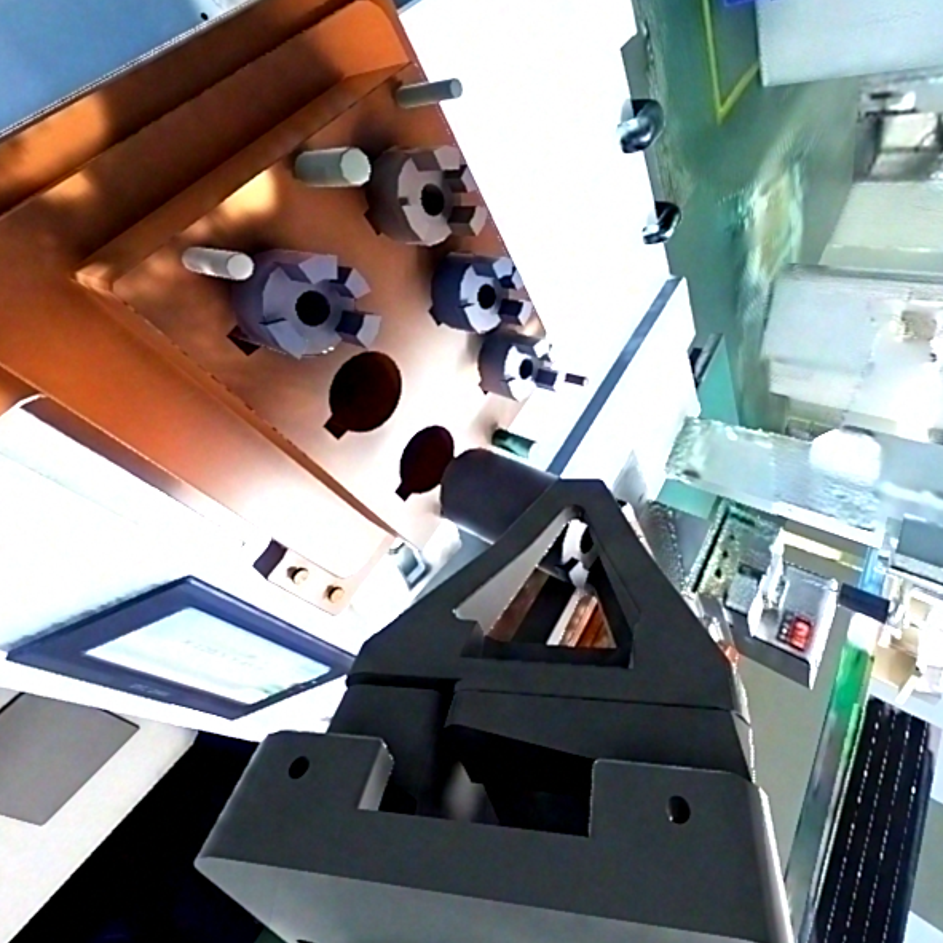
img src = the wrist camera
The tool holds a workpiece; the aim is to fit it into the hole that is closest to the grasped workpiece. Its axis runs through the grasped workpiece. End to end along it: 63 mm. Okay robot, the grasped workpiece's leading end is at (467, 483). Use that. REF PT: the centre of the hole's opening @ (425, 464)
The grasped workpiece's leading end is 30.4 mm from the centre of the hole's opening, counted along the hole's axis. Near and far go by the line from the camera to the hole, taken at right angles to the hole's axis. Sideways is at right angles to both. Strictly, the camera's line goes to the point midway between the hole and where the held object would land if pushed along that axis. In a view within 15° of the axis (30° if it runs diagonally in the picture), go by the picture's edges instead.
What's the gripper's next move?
Shift the workpiece 7 mm to the far side. Then guide it straight in.
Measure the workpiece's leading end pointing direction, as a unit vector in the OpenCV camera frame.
[-0.79, -0.20, 0.58]
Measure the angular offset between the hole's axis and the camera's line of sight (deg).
45°
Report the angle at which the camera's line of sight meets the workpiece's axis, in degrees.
50°
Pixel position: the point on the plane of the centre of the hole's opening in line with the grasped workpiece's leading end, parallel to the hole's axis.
(413, 459)
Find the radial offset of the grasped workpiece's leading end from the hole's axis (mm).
7 mm
